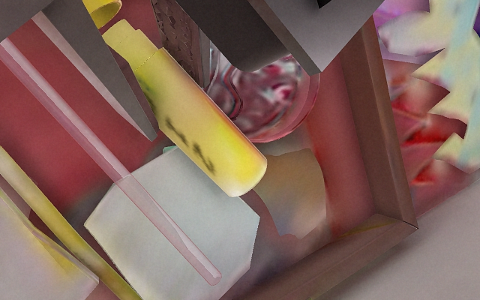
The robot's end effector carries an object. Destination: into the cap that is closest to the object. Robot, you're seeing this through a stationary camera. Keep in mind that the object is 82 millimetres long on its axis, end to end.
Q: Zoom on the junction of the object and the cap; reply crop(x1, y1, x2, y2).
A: crop(10, 0, 250, 240)
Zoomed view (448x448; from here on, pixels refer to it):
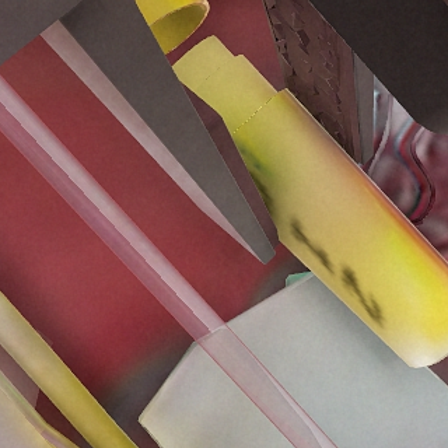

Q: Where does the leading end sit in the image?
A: (184, 65)

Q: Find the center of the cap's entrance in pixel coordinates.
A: (159, 39)

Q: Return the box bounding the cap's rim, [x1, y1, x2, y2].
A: [114, 5, 202, 71]

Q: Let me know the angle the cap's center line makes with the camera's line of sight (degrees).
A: 75

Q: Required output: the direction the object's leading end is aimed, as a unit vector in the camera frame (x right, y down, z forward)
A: [-0.65, -0.69, -0.32]

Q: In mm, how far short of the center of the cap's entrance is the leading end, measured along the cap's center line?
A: 6.5 mm

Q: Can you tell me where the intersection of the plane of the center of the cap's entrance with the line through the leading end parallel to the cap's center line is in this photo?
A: (162, 37)

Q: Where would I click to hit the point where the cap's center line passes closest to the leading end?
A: (181, 67)

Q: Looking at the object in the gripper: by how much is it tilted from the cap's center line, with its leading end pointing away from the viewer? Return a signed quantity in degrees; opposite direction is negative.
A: -4

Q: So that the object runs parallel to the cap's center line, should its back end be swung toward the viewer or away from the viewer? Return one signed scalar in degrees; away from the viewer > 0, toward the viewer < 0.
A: -4

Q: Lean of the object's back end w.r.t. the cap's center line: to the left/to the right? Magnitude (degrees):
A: 6° right
